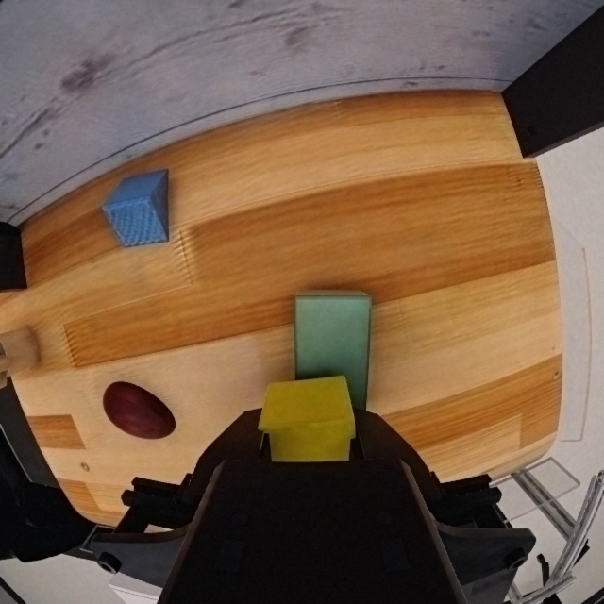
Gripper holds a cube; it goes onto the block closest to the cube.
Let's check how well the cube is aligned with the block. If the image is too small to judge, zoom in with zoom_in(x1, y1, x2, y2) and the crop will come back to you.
zoom_in(140, 230, 460, 550)
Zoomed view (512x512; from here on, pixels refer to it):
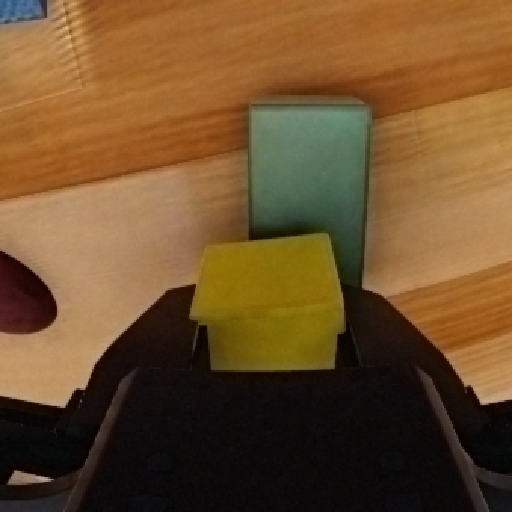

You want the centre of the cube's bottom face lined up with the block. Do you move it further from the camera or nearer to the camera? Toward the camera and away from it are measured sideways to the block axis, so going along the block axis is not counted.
nearer

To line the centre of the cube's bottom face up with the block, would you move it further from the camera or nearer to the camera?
nearer

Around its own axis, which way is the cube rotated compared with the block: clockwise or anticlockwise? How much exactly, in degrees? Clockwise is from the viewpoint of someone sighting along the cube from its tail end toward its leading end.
anticlockwise, 7°

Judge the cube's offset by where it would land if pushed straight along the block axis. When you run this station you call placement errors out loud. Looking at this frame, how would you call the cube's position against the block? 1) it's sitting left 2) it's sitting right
1

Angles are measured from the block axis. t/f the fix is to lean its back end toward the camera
true

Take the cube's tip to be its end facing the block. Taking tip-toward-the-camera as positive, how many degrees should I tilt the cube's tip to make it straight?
-8 degrees

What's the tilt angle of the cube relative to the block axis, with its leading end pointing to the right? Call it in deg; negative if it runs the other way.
0

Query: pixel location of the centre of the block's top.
(308, 227)

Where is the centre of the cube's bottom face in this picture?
(273, 288)

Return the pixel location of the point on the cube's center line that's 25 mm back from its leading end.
(274, 355)

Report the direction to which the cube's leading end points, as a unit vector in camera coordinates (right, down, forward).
[0.02, -0.25, 0.97]

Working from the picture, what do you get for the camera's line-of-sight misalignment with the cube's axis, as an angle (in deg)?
35°

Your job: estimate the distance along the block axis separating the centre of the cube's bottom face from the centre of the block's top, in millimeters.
4 mm

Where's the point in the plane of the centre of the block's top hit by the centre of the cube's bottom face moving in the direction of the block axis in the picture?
(274, 280)

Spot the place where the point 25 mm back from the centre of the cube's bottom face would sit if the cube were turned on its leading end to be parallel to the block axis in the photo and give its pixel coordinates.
(273, 342)
